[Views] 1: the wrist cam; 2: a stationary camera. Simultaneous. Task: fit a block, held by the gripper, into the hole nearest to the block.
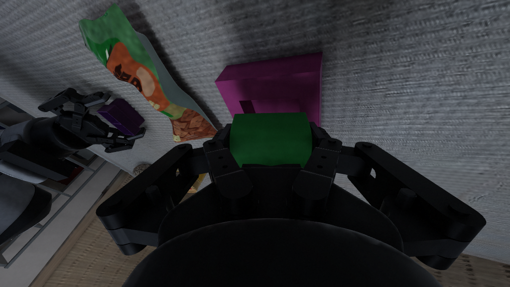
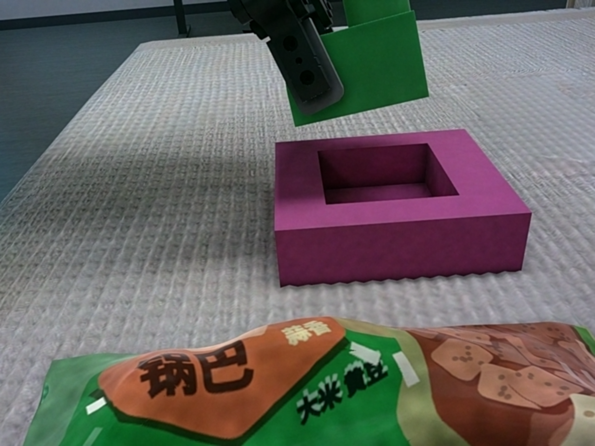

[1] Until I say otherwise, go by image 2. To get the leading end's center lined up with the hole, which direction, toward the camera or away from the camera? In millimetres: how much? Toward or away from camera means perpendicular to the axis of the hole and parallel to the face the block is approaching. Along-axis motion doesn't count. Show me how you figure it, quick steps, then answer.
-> Image 2: leading end at (365, 106), hole at (381, 171)
Image 1: leading end at (269, 140), hole at (272, 122)
Let g be the gap along the axis, d the offset away from image 2's camera, and s the offset to the right in image 2
s ≈ -8.8 mm
In image 2 it looks 32.7 mm out along the axis: 0.9 g + 0.44 d + 0.01 s = 32.7
In image 1 it looks 2.8 mm across the axis (right is positive): 0.96 d + 0.27 s = 2.8
Solving: g = 33.8 mm, d = 5.4 mm
=> toward, 5.4 mm

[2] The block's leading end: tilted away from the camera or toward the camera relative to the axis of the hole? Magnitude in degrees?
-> toward, 16°

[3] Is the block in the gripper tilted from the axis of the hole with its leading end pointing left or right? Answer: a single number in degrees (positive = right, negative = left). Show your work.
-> Leading end at (365, 106)
50 mm back along its center line: (344, 5)
If it were straight, that would be at (365, 3)
The difference has a component of 21.8 px left
At about 2.11 px/mm, that's 21.8 / 2.11 = 10.3 mm
Its rear end leans asin(10.3 / 50) = 12° that way, so its leading end points right
=> +12

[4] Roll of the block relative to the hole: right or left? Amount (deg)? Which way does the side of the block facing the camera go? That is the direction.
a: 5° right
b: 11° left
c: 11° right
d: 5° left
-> b
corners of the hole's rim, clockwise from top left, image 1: (238, 100), (298, 98), (302, 141), (254, 138)
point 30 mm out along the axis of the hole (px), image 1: (266, 141)
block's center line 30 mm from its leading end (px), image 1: (269, 162)
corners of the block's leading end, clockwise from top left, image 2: (294, 127), (316, 114), (425, 89), (429, 96)
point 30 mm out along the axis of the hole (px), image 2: (382, 117)
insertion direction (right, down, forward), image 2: [0.06, 0.85, 0.52]
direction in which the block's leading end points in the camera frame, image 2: [0.23, 0.94, 0.24]
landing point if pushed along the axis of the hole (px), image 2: (365, 166)
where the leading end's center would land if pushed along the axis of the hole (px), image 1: (276, 117)
